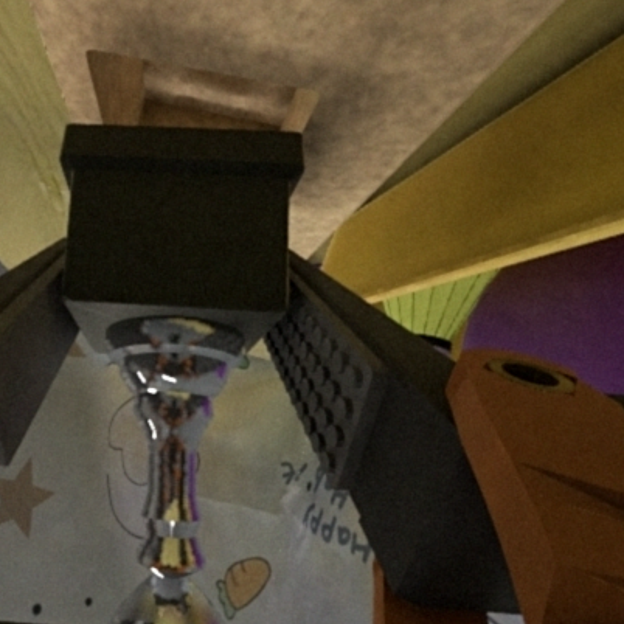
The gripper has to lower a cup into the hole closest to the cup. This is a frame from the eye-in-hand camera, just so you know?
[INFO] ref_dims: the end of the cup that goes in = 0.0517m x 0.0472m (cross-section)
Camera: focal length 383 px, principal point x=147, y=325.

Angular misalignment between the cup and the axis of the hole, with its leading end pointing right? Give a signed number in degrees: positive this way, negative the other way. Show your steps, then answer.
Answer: Leading end at x=175, y=207
50 mm back along its center line: x=165, y=403
If it were straight, that would be at x=122, y=397
The difference has a component of 41.4 px right
At about 4.4 px/mm, that's 41.4 / 4.4 = 9.4 mm
Its tail end leans asin(9.4 / 50) = 11° that way, so its leading end points left
=> -11

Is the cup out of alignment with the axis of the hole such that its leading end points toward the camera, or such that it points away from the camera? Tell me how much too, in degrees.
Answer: Away, 9 deg

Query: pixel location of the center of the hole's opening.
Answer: x=191, y=152

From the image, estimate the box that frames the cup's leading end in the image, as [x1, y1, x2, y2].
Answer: [62, 122, 306, 259]

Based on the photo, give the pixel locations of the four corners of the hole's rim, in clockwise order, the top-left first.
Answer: x=83, y=47, x=322, y=92, x=259, y=218, x=118, y=186

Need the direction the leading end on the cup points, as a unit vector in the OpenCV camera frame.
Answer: [0.07, -0.95, 0.31]

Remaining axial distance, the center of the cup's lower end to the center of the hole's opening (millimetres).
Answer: 16.2 mm

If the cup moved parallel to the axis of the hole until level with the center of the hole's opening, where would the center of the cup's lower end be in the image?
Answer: x=191, y=152

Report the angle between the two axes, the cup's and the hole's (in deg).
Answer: 14 deg
